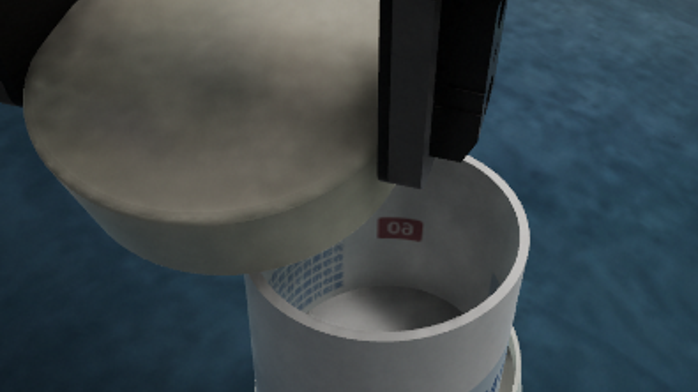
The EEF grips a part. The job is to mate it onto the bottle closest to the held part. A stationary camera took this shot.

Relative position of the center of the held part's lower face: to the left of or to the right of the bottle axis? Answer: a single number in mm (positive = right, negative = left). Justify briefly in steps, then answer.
Bottom at (253, 134), bottle at (392, 224)
Gap along the axis ≈ 7.8 mm
Pushed straight on, it lands at (256, 168)
Its miss has a component of 133.8 px left
Scale that way ≈ 5.96 px/mm
Offset = 133.8 / 5.96 = 22.4 mm
So: -22.4
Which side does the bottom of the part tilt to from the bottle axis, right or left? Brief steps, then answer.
Bottom at (253, 134)
10 mm back along its center line: (241, 99)
If it were straight, that would be at (248, 87)
The difference has a component of 6.0 px left
At about 6.66 px/mm, that's 6.0 / 6.66 = 0.9 mm
Its top leans asin(0.9 / 10) = 5° that way, so its bottom points right
So: right
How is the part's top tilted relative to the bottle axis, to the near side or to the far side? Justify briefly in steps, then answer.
Bottom at (253, 134)
10 mm back along its center line: (241, 99)
If it were straight, that would be at (248, 87)
The difference has a component of 9.8 px to the near side
At about 3.58 px/mm, that's 9.8 / 3.58 = 2.7 mm
Its top leans asin(2.7 / 10) = 16° that way, so its bottom points to the far side
So: near side
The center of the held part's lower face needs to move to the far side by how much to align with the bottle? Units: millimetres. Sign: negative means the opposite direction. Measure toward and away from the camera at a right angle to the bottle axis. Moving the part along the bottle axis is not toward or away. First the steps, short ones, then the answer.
Bottom at (253, 134), bottle at (392, 224)
Gap along the axis ≈ 7.8 mm
Pushed straight on, it lands at (256, 168)
Its miss has a component of 62.4 px to the far side
Scale that way ≈ 3.88 px/mm
Offset = 62.4 / 3.88 = 16.1 mm
So: -16.1
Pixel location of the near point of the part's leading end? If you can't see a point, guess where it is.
(253, 274)
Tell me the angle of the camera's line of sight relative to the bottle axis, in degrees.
44°
